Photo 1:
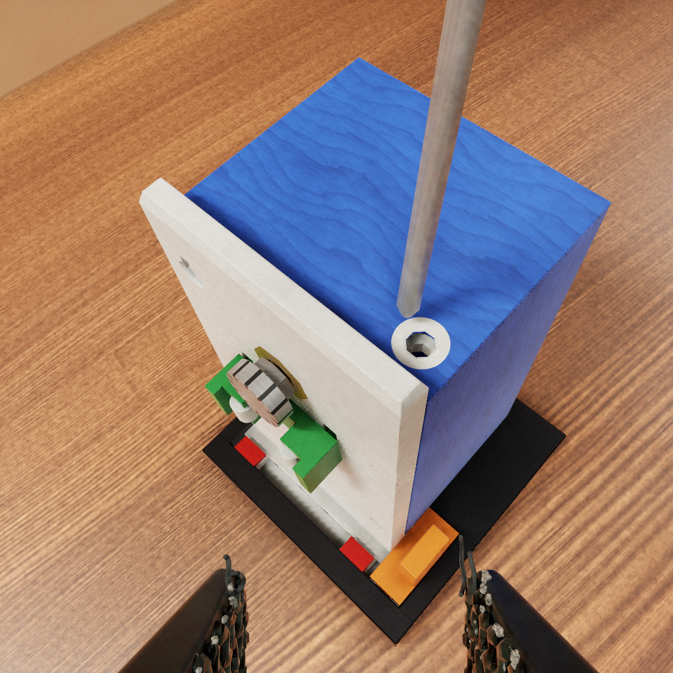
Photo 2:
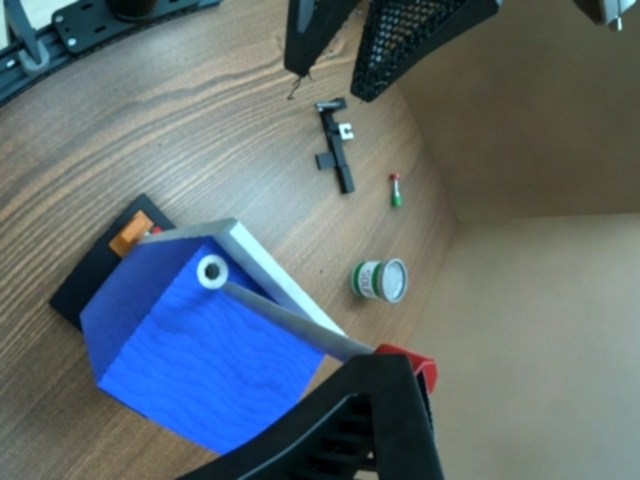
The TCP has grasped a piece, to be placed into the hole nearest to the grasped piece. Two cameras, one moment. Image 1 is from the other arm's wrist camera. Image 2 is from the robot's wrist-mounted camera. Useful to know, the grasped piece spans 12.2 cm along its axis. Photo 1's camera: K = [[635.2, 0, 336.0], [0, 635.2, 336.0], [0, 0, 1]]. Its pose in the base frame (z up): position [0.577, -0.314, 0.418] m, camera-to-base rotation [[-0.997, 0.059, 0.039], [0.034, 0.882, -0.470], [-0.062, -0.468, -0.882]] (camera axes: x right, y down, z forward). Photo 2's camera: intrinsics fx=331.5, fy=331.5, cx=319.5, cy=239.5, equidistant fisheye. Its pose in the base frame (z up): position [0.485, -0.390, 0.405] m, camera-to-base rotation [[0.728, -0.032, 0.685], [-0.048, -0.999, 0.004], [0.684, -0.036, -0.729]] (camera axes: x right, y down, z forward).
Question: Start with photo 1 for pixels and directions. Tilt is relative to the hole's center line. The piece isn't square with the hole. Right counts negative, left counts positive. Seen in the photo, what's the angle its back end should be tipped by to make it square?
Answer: 4.0°

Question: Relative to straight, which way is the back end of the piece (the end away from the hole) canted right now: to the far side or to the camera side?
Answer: Far side

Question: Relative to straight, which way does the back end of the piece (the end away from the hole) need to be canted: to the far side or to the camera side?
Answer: Camera side

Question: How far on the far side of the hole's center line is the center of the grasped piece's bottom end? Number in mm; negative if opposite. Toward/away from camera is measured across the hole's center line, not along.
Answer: +6.8

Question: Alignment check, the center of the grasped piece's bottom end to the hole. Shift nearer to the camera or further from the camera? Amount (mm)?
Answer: nearer, 6.8 mm
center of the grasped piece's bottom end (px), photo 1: (406, 314)
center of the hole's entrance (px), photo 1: (420, 342)
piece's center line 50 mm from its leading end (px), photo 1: (430, 188)
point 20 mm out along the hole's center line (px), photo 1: (424, 309)
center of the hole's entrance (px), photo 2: (212, 271)
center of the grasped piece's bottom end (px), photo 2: (224, 286)
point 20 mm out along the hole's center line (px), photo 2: (230, 273)
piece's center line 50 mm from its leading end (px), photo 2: (271, 312)
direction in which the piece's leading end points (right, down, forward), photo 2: [-0.62, -0.09, 0.78]
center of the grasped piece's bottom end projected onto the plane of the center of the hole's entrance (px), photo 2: (220, 285)
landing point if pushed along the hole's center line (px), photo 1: (406, 322)
